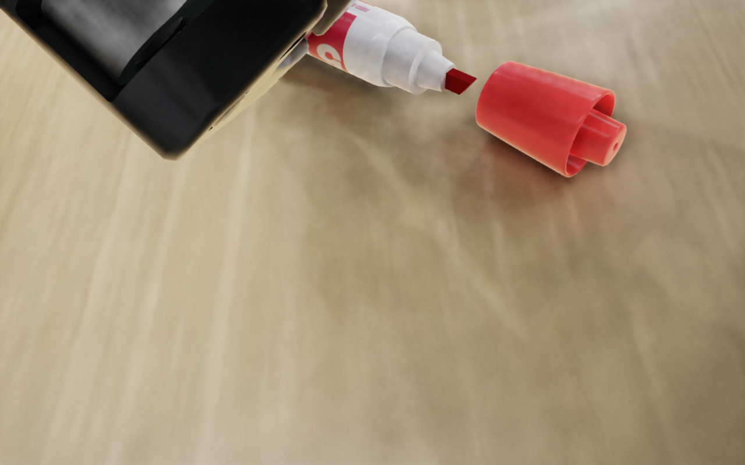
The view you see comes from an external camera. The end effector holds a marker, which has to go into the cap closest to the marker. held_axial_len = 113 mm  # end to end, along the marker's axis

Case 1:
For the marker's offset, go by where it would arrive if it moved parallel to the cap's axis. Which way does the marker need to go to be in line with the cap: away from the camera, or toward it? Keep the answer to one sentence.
It needs to go away from the camera.
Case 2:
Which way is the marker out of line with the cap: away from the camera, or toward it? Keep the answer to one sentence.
It is out of line toward the camera.
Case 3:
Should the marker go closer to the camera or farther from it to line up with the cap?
Farther
